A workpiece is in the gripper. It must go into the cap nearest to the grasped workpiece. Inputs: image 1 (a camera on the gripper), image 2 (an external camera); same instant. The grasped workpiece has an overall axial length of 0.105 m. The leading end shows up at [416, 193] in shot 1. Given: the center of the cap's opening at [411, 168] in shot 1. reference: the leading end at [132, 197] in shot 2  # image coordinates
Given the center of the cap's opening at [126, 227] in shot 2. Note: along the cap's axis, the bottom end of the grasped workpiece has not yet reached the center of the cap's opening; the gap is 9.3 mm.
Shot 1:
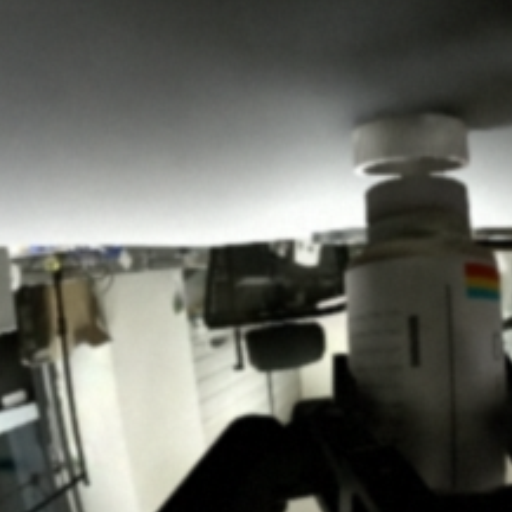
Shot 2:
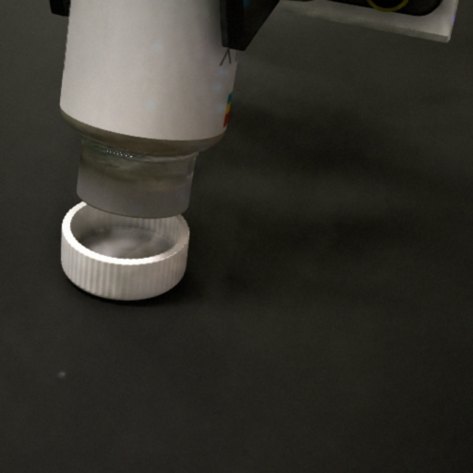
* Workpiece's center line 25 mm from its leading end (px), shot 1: [421, 266]
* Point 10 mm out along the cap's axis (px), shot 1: [414, 196]
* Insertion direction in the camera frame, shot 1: [-0.07, -0.98, -0.16]
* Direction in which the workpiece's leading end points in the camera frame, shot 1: [-0.03, -1.00, 0.06]
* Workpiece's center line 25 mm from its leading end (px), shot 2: [143, 120]
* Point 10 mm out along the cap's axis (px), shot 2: [127, 200]
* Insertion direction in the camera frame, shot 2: [-0.12, 0.83, 0.55]
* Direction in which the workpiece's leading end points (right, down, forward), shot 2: [-0.16, 0.92, 0.36]
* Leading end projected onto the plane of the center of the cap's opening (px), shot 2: [131, 222]
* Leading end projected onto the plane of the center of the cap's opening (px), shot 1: [413, 166]

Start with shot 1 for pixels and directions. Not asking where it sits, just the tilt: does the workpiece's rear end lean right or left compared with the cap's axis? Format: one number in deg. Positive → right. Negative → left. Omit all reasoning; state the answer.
0.6

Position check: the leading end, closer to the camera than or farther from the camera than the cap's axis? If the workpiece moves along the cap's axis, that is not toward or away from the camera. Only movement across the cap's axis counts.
Closer

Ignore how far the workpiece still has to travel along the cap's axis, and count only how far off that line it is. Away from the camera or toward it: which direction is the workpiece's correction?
Away from the camera.

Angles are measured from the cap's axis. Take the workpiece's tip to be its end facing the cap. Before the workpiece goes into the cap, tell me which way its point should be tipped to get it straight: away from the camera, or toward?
Toward

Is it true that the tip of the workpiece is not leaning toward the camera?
Yes
